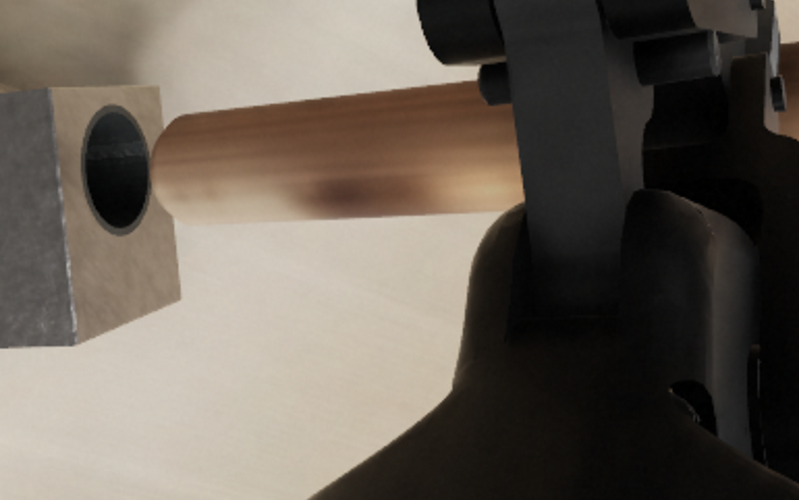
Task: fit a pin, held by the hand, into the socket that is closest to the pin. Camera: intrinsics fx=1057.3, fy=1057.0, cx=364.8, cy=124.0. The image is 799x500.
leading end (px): (181, 170)
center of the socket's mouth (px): (118, 169)
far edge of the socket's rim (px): (147, 167)
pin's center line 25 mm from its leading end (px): (265, 163)
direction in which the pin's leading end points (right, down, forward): [-0.86, 0.09, 0.51]
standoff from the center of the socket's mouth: 17 mm
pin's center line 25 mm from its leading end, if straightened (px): (276, 162)
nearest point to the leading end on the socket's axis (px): (181, 164)
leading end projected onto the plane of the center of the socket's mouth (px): (118, 176)

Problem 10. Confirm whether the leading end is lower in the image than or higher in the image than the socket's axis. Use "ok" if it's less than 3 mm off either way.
ok

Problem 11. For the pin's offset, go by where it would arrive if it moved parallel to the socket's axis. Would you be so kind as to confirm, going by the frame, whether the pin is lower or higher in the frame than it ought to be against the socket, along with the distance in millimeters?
Lower, 2 mm

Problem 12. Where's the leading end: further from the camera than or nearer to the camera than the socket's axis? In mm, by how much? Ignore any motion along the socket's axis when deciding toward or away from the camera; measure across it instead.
0 mm

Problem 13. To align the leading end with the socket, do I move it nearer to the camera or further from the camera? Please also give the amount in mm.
0 mm

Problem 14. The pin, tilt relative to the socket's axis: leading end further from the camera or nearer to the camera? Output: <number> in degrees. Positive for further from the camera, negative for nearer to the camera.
12.5
